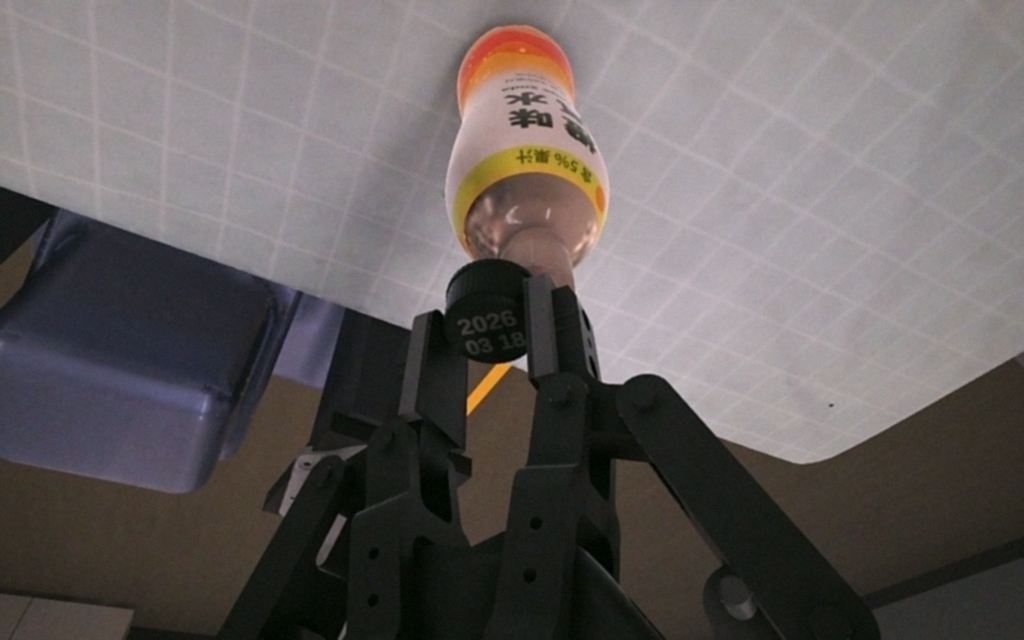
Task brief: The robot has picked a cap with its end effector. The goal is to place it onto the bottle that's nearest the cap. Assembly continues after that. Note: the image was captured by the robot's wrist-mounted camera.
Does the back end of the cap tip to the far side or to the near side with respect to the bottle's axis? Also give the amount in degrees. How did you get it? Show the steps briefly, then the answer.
Leading end at (494, 297)
10 mm back along its center line: (492, 318)
If it were straight, that would be at (495, 319)
The difference has a component of 1.5 px to the near side
At about 2.37 px/mm, that's 1.5 / 2.37 = 0.6 mm
Its back end leans asin(0.6 / 10) = 3° that way, so its leading end points to the far side
Answer: 3° to the near side

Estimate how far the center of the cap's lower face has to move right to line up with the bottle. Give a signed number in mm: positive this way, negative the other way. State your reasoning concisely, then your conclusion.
Leading end at (494, 297), bottle at (537, 294)
Gap along the axis ≈ 5.7 mm
Pushed straight on, it lands at (494, 285)
Its miss has a component of 42.7 px left
Scale that way ≈ 3.05 px/mm
Offset = 42.7 / 3.05 = 14.0 mm
Answer: 14.0

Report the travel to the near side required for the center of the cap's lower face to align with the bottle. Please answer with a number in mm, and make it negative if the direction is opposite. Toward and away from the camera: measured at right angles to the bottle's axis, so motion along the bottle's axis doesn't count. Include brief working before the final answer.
Leading end at (494, 297), bottle at (537, 294)
Gap along the axis ≈ 5.7 mm
Pushed straight on, it lands at (494, 285)
Its miss has a component of 11.5 px to the near side
Scale that way ≈ 2.3 px/mm
Offset = 11.5 / 2.3 = 5.0 mm
Answer: -5.0

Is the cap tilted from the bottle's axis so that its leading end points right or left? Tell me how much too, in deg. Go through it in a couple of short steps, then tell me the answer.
Leading end at (494, 297)
10 mm back along its center line: (492, 318)
If it were straight, that would be at (495, 319)
The difference has a component of 2.5 px left
At about 3.29 px/mm, that's 2.5 / 3.29 = 0.8 mm
Its back end leans asin(0.8 / 10) = 5° that way, so its leading end points right
Answer: 5° right

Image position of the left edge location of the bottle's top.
(499, 296)

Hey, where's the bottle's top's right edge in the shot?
(575, 292)

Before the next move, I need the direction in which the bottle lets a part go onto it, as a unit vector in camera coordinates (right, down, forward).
[-0.04, -0.70, 0.72]

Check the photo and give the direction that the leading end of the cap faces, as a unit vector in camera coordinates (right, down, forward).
[0.04, -0.65, 0.75]
